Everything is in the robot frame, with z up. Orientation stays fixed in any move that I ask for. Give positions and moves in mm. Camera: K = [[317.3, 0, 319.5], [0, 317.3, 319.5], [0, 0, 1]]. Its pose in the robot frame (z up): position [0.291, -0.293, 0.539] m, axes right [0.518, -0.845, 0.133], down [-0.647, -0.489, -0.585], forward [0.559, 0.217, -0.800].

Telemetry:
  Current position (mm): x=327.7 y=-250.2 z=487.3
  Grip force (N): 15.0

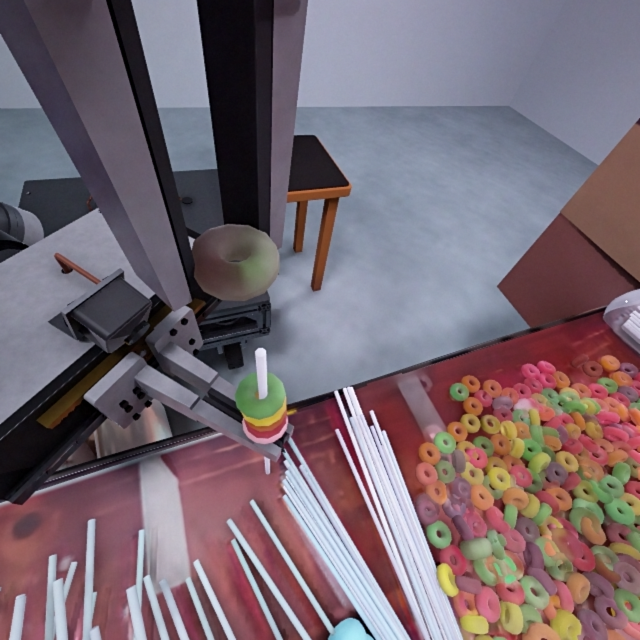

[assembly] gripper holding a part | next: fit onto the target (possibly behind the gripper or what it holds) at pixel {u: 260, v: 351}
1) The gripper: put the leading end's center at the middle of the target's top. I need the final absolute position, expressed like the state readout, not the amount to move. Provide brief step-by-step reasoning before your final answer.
Now at x=327.7 y=-250.2 z=487.3
Move by x=0.7 y=-5.3 z=-29.1
x: 327.7 + 0.7 = 328.4
y: -250.2 - 5.3 = -255.5
z: 487.3 - 29.1 = 458.2
Final answer: x=328.4 y=-255.5 z=458.2
